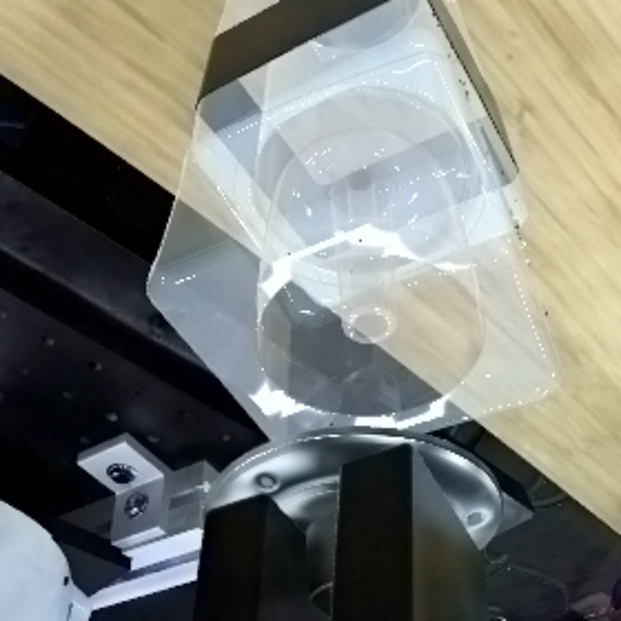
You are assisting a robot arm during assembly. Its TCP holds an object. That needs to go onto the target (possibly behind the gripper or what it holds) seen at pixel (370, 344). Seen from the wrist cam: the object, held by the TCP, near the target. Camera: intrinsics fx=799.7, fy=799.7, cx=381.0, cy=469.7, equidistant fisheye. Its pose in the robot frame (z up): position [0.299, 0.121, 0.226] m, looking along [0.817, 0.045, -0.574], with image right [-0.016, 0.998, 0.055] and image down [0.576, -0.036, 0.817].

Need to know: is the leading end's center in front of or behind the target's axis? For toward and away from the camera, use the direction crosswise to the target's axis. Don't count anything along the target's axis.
in front

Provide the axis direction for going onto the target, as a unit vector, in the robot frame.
[0.00, 0.00, -1.00]

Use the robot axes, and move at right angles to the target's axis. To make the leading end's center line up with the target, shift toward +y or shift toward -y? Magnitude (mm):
3.4 mm +y

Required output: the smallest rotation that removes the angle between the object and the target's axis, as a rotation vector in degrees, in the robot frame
[0, 0, 0]

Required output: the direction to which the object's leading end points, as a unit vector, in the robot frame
[0.00, 0.00, -1.00]
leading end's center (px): [353, 518]
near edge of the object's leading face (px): [345, 424]
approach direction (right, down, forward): [-0.05, -0.82, 0.57]
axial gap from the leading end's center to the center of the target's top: 31.4 mm
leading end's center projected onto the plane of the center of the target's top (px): [345, 311]
